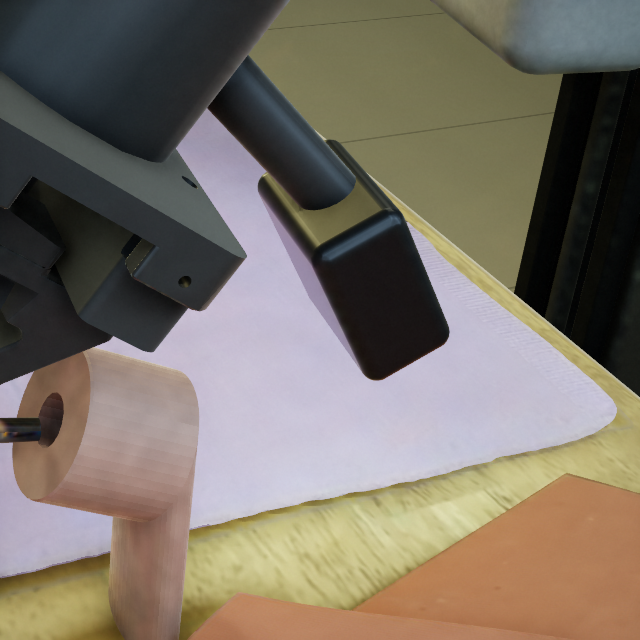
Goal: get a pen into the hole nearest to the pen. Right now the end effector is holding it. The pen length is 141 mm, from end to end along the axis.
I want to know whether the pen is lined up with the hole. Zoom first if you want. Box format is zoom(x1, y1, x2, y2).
zoom(0, 350, 130, 480)
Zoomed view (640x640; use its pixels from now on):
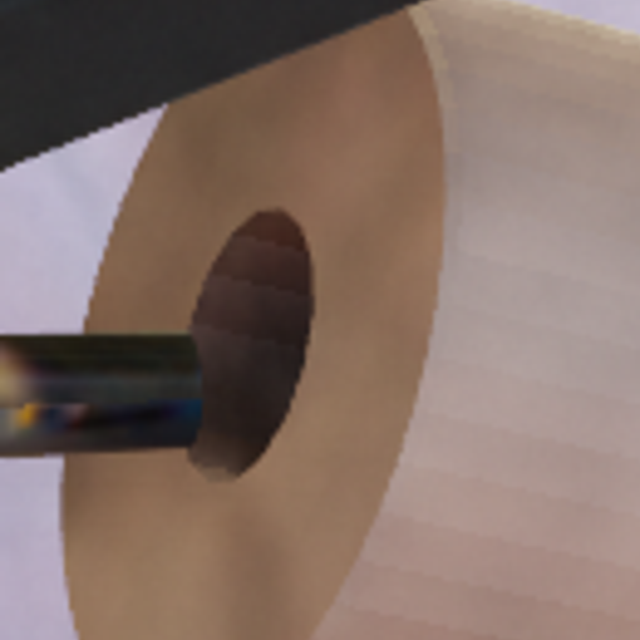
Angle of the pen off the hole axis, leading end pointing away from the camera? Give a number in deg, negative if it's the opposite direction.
-9
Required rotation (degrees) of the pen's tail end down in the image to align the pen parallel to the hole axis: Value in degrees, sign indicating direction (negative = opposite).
-13
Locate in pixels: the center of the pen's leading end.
[187, 390]
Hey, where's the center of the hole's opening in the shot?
[246, 344]
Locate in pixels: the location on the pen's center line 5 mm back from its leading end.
[81, 392]
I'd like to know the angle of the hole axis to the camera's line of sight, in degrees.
65°
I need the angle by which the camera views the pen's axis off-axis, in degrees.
74°
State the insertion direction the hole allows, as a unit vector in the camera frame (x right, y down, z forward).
[0.79, 0.25, 0.57]
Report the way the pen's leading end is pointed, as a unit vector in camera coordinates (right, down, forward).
[0.89, 0.02, 0.45]
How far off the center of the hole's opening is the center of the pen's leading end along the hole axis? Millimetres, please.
2.5 mm
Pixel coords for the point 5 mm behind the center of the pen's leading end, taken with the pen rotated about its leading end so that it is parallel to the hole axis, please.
[90, 368]
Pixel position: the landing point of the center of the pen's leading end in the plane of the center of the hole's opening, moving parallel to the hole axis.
[236, 401]
